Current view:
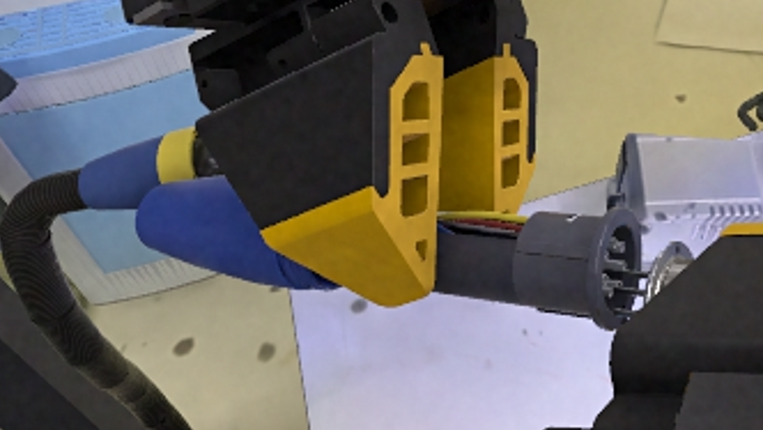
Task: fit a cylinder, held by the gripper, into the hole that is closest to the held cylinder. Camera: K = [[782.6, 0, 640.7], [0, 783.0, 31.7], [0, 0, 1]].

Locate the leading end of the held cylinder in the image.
(625, 296)

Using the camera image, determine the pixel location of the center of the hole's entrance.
(620, 268)

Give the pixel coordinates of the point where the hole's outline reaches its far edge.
(635, 270)

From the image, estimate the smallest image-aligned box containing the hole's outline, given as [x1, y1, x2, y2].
[603, 225, 636, 312]

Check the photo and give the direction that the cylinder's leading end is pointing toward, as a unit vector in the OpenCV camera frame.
[-0.88, 0.05, 0.47]

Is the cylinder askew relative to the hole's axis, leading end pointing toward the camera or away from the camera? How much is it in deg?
away, 7.2°

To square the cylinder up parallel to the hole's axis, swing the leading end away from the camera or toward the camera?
toward

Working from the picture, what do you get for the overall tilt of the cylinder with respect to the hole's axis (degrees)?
7.2°
